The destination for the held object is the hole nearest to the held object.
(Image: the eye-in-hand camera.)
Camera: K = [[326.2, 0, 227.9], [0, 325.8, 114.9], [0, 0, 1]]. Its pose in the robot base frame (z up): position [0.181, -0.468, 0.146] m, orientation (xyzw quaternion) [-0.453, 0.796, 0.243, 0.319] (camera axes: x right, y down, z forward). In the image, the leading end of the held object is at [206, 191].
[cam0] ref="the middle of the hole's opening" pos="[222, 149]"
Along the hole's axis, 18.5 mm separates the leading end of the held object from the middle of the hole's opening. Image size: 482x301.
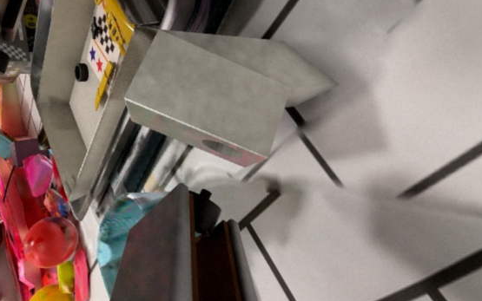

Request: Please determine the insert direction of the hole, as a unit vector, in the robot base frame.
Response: [0.73, -0.40, -0.55]
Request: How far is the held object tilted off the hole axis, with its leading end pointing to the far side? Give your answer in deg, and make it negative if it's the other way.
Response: 10.3
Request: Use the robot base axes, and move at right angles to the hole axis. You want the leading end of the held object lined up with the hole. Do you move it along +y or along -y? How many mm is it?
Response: 6.8 mm +y
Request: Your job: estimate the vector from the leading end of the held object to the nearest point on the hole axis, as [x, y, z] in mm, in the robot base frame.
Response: [0.6, 6.8, -4.2]
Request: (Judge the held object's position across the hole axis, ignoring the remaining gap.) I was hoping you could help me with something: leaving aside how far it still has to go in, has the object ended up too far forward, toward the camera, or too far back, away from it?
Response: forward
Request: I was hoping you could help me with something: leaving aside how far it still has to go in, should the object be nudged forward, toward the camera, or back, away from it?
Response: back
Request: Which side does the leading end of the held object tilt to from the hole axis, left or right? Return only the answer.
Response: Right
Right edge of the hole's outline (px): [242, 156]
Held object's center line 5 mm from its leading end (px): [200, 204]
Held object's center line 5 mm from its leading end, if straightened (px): [201, 205]
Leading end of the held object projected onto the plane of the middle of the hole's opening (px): [224, 145]
